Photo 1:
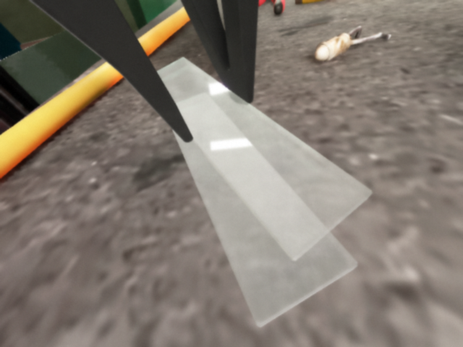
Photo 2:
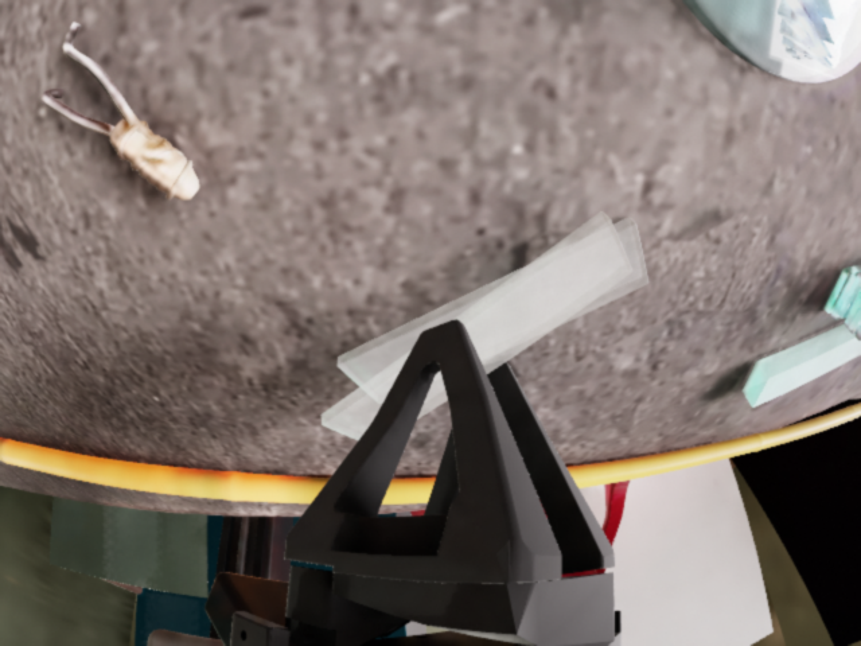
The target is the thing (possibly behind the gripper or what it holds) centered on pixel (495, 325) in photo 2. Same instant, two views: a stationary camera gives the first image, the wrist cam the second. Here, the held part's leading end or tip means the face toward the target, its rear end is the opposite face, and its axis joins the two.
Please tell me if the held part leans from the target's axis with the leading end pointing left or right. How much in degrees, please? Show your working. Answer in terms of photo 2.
Leading end at (470, 342)
10 mm back along its center line: (479, 364)
If it were straight, that would be at (475, 364)
The difference has a component of 4.1 px right
At about 3.12 px/mm, that's 4.1 / 3.12 = 1.3 mm
Its rear end leans asin(1.3 / 10) = 7° that way, so its leading end points left
Answer: 7° left
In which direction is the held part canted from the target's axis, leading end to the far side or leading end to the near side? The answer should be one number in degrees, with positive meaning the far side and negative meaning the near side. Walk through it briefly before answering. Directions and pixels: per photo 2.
Leading end at (470, 342)
10 mm back along its center line: (479, 364)
If it were straight, that would be at (475, 364)
The difference has a component of 1.4 px to the far side
At about 2.05 px/mm, that's 1.4 / 2.05 = 0.7 mm
Its rear end leans asin(0.7 / 10) = 4° that way, so its leading end points to the near side
Answer: -4
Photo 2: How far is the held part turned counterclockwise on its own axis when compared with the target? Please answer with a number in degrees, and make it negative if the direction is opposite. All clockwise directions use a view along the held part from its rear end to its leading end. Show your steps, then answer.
Across its leading end, its midline runs from (346, 426) to (615, 238)
Matched to the target, that would run from (331, 418) to (620, 256)
So it's rolled about 9° counterclockwise
Answer: 9
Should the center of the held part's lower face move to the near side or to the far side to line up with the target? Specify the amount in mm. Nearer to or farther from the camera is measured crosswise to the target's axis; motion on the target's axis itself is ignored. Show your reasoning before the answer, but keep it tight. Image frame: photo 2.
Photo 2: leading end at (470, 342), target at (495, 325)
Photo 1: leading end at (218, 123), target at (219, 152)
Let g be the gap along the axis, d the offset away from photo 2's camera, and s the offset to the right in photo 2
s ≈ -9.9 mm
In photo 2 it looks 3.1 mm out along the axis: 0.7 g + 0.71 d + 0.03 s = 3.1
In photo 1 it looks 3.1 mm across the axis (right is positive): -1.0 d - 0.03 s = 3.1
Solving: g = 7.7 mm, d = -2.8 mm
Answer: 2.8 mm to the far side
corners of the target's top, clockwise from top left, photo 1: (162, 107), (206, 91), (362, 264), (256, 330)
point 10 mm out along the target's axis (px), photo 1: (213, 133)
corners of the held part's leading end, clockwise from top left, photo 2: (319, 414), (601, 209), (626, 263), (371, 437)
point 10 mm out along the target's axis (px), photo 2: (501, 345)
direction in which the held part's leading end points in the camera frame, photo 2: [-0.24, -0.67, 0.70]
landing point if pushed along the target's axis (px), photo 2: (466, 327)
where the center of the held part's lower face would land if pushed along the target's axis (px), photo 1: (221, 137)
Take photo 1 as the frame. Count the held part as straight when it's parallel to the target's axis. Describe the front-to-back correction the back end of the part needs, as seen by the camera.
Leaning away from the camera
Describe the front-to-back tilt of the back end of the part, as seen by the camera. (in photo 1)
Leaning toward the camera
